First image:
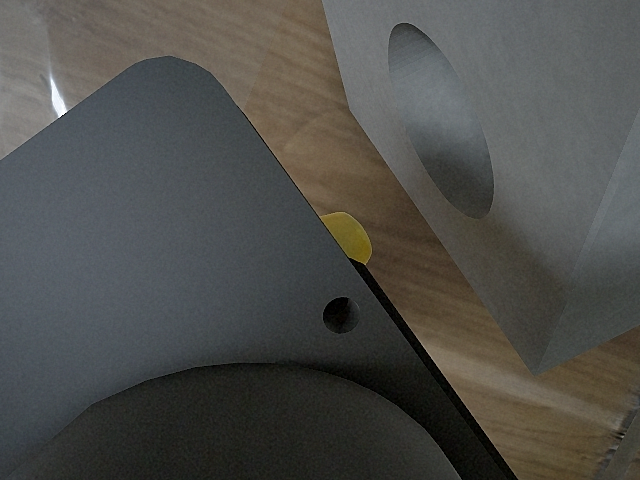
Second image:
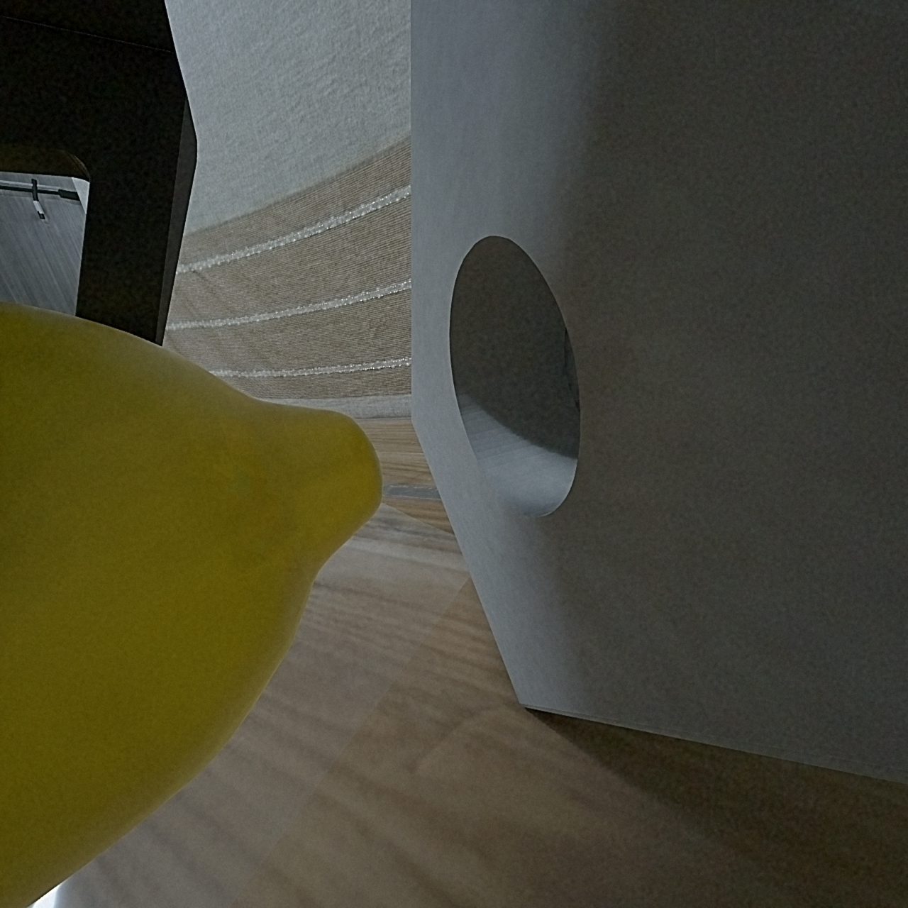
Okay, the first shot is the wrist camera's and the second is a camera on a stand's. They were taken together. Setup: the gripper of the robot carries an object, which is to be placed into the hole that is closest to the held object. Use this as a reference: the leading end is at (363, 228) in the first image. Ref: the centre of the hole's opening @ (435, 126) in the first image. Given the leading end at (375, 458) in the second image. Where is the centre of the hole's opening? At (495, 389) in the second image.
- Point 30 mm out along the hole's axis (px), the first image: (340, 172)
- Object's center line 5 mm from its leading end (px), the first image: (349, 237)
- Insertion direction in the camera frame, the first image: [0.90, -0.44, 0.01]
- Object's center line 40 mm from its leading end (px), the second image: (33, 574)
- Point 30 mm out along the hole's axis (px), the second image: (361, 418)
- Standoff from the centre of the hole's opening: 30 mm
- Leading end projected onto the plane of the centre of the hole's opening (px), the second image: (542, 416)
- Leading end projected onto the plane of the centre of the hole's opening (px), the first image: (453, 184)
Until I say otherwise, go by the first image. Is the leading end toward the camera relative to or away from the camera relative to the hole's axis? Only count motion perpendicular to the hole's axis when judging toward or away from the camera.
Away
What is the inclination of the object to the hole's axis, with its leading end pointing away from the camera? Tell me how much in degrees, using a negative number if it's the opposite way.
-4
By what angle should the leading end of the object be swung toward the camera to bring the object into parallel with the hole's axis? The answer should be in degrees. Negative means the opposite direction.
-4
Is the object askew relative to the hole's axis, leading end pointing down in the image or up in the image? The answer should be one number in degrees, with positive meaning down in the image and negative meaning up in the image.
-10
